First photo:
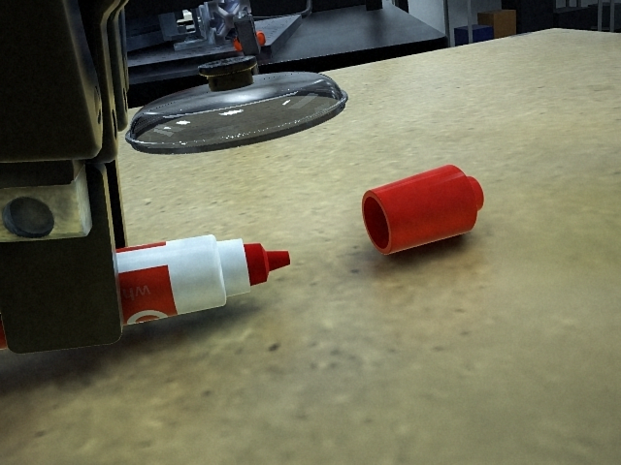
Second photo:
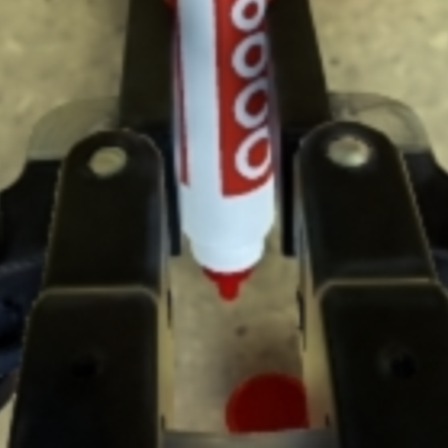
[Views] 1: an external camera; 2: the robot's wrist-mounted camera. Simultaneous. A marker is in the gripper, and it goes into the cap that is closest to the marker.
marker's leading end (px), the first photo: (288, 257)
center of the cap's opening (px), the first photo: (376, 222)
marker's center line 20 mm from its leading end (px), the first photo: (201, 272)
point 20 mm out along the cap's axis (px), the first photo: (300, 245)
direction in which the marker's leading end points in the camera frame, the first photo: [0.97, -0.16, 0.17]
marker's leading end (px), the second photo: (228, 293)
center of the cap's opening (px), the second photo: (270, 409)
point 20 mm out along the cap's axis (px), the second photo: (250, 313)
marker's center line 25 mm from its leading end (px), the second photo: (224, 170)
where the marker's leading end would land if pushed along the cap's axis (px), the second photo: (252, 408)
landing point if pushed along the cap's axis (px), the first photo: (382, 229)
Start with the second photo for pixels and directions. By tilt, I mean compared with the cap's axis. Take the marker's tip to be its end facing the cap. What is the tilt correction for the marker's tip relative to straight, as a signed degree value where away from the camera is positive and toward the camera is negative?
-5°
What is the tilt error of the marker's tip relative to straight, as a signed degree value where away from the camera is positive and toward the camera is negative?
+5°
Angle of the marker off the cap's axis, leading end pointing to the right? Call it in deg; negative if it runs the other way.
-8
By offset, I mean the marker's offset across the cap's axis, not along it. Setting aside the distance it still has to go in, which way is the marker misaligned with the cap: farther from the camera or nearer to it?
Farther
